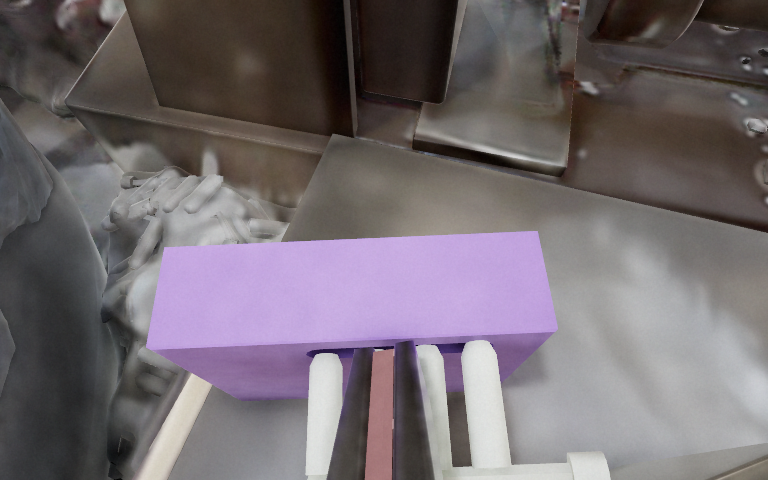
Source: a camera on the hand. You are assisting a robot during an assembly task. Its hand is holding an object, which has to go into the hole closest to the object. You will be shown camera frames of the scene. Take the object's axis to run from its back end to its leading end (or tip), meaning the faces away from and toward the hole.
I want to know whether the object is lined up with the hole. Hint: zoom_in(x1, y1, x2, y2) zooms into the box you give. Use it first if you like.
zoom_in(210, 150, 540, 480)
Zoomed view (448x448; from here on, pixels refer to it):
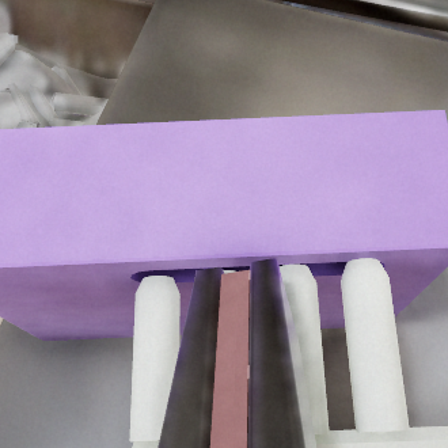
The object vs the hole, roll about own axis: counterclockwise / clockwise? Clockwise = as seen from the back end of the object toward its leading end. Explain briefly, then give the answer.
Across its leading end, its midline runs from [140, 280] to [383, 261]
Matched to the hole, that would run from [134, 275] to [381, 267]
So it's rolled about 11° counterclockwise
=> counterclockwise
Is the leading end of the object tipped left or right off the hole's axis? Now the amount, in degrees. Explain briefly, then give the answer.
Leading end at [257, 271]
10 mm back along its center line: [260, 326]
If it were straight, that would be at [260, 326]
The difference has a component of 0.6 px left
At about 5.53 px/mm, that's 0.6 / 5.53 = 0.1 mm
Its back end leans asin(0.1 / 10) = 1° that way, so its leading end points right
=> right, 1°
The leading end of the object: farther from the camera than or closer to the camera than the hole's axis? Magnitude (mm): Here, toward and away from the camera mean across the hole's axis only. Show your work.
Leading end at [257, 271], hole at [257, 272]
Gap along the axis ≈ 0.7 mm
Pushed straight in, it lands at [257, 267]
Its miss has a component of 4.9 px closer to the camera
Scale that way ≈ 1.32 px/mm
Offset = 4.9 / 1.32 = 3.7 mm
=> closer, 3.7 mm
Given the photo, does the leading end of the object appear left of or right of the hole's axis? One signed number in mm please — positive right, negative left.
0.0
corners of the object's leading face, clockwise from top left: [133, 276], [382, 255], [383, 265], [146, 285]
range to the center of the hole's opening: 13.0 cm
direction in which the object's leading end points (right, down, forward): [-0.03, -0.89, 0.45]
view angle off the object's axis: 76°
